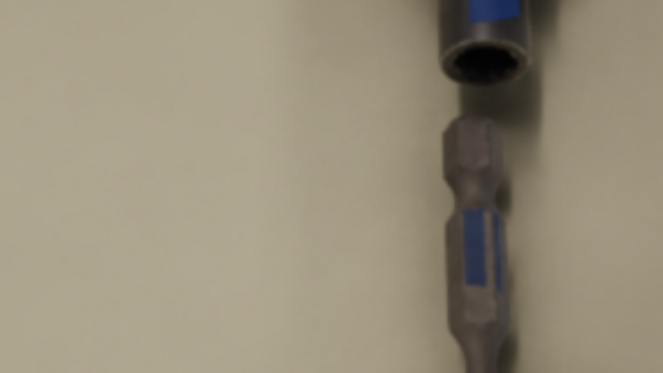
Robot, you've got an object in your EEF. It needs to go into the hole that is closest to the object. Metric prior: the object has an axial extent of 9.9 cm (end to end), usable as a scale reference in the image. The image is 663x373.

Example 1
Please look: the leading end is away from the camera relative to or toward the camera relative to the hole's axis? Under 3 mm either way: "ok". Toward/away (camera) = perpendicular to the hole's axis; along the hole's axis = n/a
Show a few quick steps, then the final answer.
Leading end at (471, 125), hole at (485, 65)
Gap along the axis ≈ 3.0 mm
Pushed straight in, it lands at (470, 102)
Its miss has a component of 37.2 px away from the camera
Scale that way ≈ 4.4 px/mm
Offset = 37.2 / 4.4 = 8.5 mm
Final answer: Away
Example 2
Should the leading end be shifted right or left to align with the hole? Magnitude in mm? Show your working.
Leading end at (471, 125), hole at (485, 65)
Gap along the axis ≈ 3.0 mm
Pushed straight in, it lands at (470, 102)
Its miss has a component of 16.0 px left
Scale that way ≈ 8.65 px/mm
Offset = 16.0 / 8.65 = 1.8 mm
Final answer: Right, 1.8 mm
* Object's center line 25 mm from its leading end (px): (479, 325)
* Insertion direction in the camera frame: [-0.03, -0.98, 0.21]
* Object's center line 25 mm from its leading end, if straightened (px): (478, 328)
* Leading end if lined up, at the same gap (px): (486, 89)
